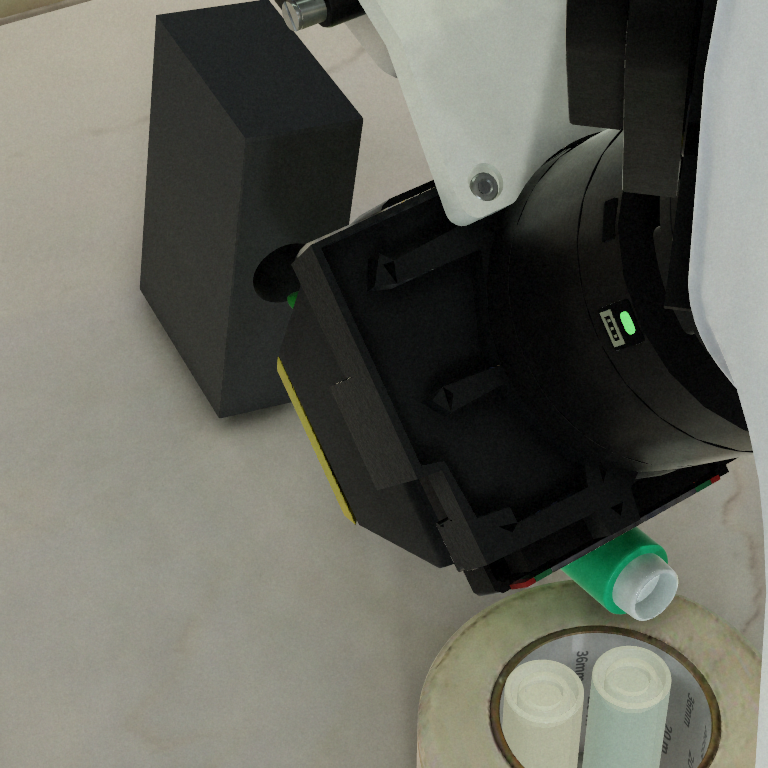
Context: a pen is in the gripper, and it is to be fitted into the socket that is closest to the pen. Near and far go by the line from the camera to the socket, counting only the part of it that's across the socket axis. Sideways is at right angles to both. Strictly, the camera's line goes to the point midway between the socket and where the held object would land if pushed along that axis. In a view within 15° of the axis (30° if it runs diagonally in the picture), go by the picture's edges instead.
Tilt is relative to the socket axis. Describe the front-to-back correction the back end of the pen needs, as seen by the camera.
Leaning away from the camera
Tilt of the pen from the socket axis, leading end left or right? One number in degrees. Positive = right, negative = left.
-11
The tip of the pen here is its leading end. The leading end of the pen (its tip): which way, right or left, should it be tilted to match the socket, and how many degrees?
Right, 11°
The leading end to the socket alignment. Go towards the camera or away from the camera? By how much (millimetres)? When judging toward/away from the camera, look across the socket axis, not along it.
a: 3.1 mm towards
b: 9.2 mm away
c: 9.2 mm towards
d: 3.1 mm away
a
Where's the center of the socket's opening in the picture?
(286, 273)
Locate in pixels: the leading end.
(294, 294)
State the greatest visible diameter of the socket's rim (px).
73
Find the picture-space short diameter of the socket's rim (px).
51
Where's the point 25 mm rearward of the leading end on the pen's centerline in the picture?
(356, 345)
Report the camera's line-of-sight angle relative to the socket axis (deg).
46
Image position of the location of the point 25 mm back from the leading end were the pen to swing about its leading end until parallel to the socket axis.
(341, 362)
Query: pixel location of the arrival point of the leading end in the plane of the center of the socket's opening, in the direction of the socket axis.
(287, 284)
